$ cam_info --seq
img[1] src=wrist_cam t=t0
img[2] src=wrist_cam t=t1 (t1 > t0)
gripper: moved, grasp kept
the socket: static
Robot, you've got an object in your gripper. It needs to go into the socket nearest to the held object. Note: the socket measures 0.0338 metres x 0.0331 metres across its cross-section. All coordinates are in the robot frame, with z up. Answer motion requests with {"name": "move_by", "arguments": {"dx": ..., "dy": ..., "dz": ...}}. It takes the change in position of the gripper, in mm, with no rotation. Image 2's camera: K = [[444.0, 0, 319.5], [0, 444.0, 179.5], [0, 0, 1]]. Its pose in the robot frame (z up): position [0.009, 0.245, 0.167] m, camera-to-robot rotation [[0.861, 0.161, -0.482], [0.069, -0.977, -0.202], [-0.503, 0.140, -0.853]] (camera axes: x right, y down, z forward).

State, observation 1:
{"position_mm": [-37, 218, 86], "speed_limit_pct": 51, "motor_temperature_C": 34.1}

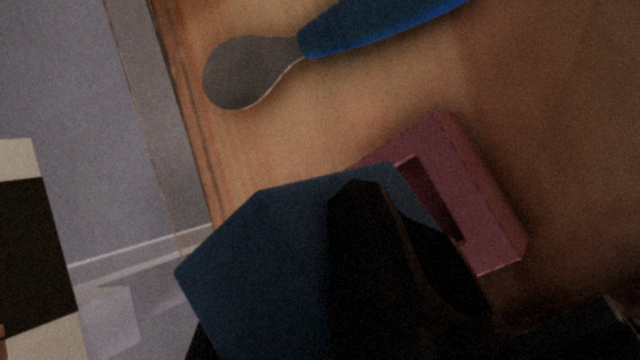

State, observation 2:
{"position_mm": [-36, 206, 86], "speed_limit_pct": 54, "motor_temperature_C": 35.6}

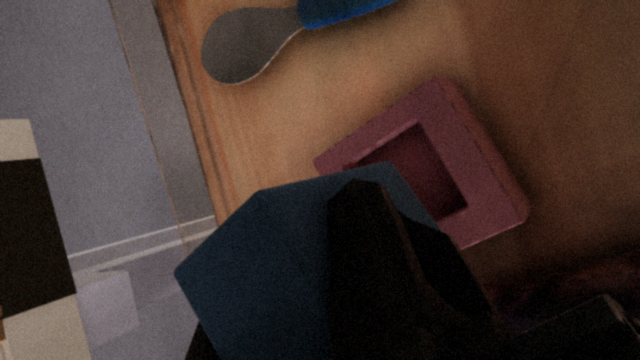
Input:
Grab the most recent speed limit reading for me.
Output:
54%

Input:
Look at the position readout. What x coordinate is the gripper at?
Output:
-36

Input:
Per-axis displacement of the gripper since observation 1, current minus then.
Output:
[1, -12, 0]
